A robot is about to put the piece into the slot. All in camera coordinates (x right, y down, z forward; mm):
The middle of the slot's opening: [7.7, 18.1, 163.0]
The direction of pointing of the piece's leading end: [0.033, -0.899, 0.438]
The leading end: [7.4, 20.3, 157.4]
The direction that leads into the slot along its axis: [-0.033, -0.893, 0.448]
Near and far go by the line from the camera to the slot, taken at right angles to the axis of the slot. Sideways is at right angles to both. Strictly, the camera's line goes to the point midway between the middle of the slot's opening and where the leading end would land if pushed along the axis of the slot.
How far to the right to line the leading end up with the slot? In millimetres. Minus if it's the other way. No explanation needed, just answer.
0

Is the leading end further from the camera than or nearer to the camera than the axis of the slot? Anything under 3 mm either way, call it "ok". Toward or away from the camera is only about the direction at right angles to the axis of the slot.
Nearer

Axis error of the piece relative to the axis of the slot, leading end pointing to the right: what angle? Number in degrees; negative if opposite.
4

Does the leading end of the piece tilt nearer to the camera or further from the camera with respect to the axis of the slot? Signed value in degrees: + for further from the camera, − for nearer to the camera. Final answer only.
0
